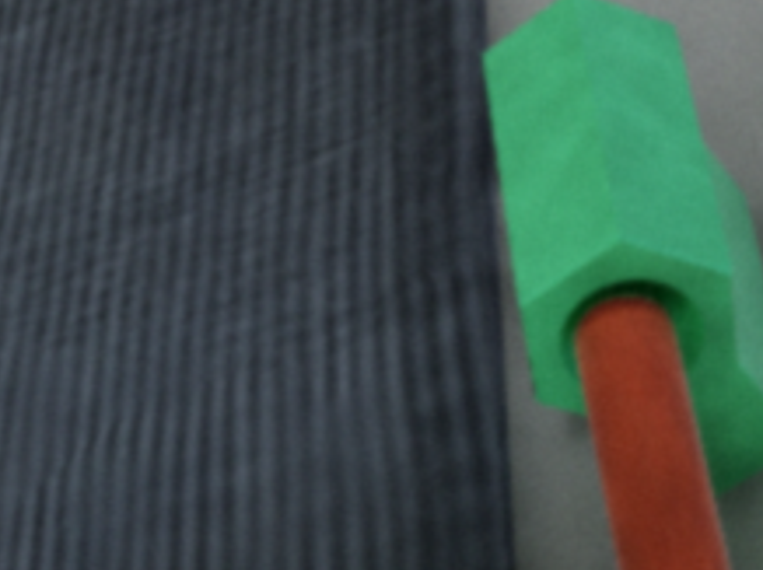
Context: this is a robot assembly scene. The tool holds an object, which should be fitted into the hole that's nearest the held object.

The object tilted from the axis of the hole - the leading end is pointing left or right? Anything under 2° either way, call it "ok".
ok
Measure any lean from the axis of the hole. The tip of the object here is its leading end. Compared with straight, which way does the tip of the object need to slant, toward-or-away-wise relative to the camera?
Away from the camera
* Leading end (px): (623, 331)
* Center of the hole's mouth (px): (632, 340)
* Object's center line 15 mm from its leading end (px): (652, 467)
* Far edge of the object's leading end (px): (630, 368)
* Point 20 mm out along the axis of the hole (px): (664, 510)
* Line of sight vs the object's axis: 43°
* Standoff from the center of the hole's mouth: 0.0011 m
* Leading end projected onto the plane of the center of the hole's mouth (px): (621, 323)
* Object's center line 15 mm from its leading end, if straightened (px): (646, 458)
